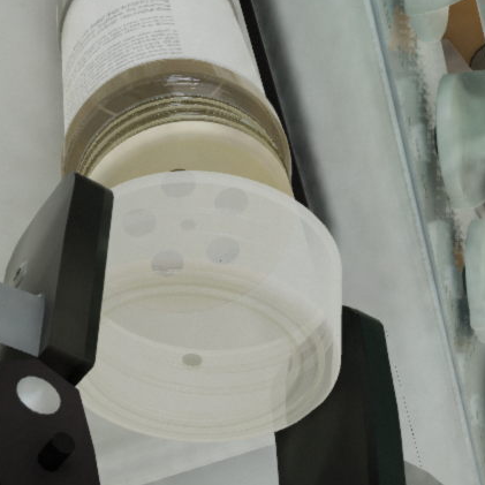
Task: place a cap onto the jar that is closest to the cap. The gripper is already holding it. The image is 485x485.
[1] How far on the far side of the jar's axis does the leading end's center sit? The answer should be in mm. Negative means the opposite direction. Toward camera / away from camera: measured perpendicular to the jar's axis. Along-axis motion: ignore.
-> -8
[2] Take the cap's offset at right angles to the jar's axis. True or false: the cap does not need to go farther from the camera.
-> False
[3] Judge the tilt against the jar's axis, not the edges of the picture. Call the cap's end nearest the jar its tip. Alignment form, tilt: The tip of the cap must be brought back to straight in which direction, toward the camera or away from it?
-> The tip must be brought back 14.2° away from the camera.
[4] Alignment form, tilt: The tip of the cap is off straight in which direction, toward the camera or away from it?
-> The tip is off straight by 14.2° toward the camera.
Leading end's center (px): [202, 268]
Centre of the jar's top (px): [188, 225]
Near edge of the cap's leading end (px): [173, 170]
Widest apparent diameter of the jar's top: 221 px
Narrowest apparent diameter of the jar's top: 186 px
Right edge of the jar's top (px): [295, 203]
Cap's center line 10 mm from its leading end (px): [196, 319]
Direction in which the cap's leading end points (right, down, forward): [0.05, -0.67, 0.74]
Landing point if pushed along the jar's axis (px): [186, 188]
